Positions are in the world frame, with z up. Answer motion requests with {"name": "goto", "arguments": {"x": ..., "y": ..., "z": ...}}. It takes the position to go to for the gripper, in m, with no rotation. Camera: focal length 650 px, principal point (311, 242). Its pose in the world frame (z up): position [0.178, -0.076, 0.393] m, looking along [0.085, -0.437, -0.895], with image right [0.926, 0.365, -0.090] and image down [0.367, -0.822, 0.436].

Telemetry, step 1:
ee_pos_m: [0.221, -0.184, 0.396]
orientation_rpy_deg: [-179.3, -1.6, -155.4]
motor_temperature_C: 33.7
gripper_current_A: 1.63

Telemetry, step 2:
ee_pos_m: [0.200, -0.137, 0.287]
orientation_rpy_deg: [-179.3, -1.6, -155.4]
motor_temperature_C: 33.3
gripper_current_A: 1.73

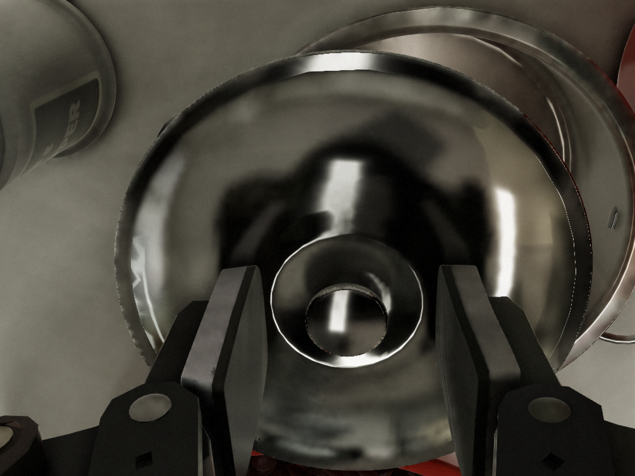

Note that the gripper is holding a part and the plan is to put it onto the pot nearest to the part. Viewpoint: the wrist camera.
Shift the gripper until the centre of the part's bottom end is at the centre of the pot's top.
{"name": "goto", "arguments": {"x": 0.214, "y": -0.129, "z": 0.265}}

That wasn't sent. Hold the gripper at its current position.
{"name": "goto", "arguments": {"x": 0.200, "y": -0.137, "z": 0.287}}

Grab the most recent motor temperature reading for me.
33.3 C

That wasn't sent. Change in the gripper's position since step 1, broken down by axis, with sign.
[-0.021, 0.047, -0.109]
